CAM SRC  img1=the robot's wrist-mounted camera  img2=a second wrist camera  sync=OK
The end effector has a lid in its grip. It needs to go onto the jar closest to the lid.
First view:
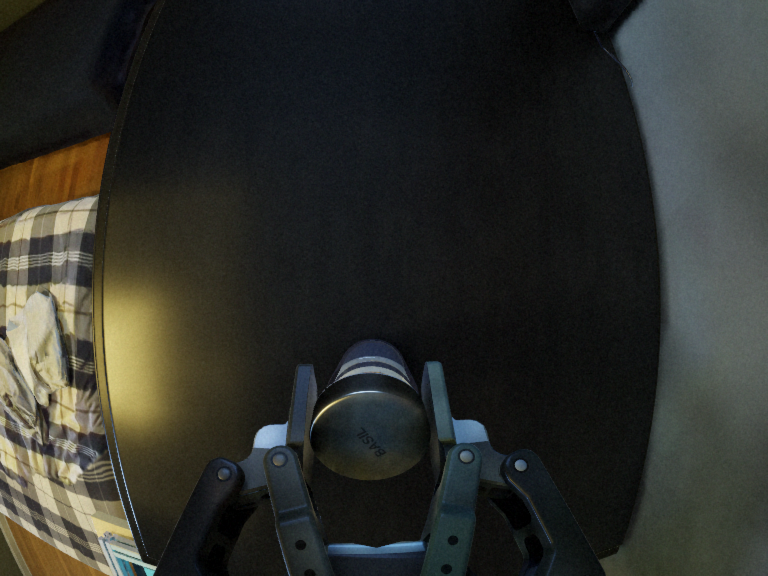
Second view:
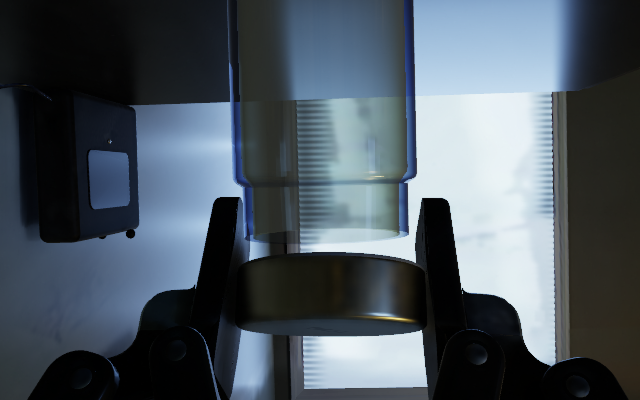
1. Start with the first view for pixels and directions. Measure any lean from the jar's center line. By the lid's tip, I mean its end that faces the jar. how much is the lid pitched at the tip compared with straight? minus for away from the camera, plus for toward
+19°

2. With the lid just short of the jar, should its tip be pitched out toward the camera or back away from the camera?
Back away from the camera

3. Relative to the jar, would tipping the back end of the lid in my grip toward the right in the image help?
No

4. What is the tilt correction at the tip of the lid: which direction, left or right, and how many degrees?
Right, 2°
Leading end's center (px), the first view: (369, 419)
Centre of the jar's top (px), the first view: (372, 403)
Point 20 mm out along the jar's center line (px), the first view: (371, 417)
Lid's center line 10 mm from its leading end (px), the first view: (369, 435)
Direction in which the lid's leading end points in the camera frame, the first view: [-0.05, -0.30, 0.95]
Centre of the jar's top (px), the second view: (325, 185)
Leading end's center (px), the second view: (330, 271)
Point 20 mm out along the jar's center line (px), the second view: (327, 268)
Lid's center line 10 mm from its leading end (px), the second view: (330, 313)
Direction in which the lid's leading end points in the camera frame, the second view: [0.01, -0.95, 0.30]
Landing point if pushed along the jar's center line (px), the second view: (328, 185)
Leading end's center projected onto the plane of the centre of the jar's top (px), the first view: (370, 404)
